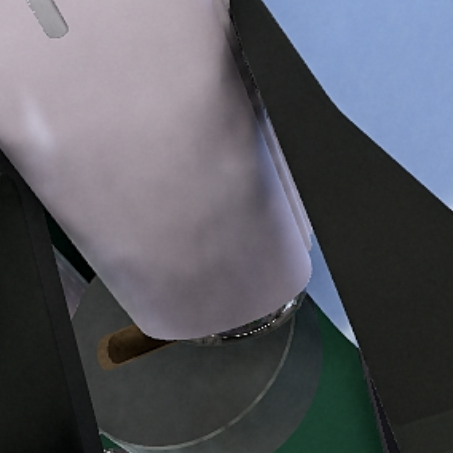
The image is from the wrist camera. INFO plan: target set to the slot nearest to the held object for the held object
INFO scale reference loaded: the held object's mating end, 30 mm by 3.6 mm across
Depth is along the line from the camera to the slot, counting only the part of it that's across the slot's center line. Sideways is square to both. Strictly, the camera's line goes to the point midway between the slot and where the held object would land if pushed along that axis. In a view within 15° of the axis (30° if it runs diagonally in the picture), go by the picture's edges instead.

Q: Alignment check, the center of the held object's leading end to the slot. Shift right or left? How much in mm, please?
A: 10.7 mm left

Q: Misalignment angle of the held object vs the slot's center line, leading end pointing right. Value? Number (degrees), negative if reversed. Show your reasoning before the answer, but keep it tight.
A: Leading end at [250, 335]
50 mm back along its center line: [179, 209]
If it were straight, that would be at [157, 219]
The difference has a component of 23.6 px right
At about 5.86 px/mm, that's 23.6 / 5.86 = 4.0 mm
Its tail end leans asin(4.0 / 50) = 5° that way, so its leading end points left
Final answer: -5

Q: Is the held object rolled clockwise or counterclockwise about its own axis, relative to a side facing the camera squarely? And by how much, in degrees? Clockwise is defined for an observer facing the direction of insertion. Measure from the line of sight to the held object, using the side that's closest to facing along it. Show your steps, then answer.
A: Across its leading end, its midline runs from [222, 344] to [278, 325]
Square to the camera, that would run from [225, 350] to [276, 319]
So it's rolled about 14° clockwise
Final answer: 14 degrees clockwise

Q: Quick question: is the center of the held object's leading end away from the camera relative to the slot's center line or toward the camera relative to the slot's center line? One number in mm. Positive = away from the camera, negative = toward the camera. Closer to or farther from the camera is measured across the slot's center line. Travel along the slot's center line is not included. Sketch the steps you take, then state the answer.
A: Leading end at [250, 335], slot at [176, 324]
Gap along the axis ≈ 2.6 mm
Pushed straight in, it lands at [254, 339]
Its miss has a component of 63.9 px toward the camera
Scale that way ≈ 3.84 px/mm
Offset = 63.9 / 3.84 = 16.6 mm
Final answer: -16.6
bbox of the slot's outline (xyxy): [105, 283, 249, 367]
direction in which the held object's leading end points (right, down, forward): [0.21, 0.59, 0.78]
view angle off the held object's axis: 29 degrees
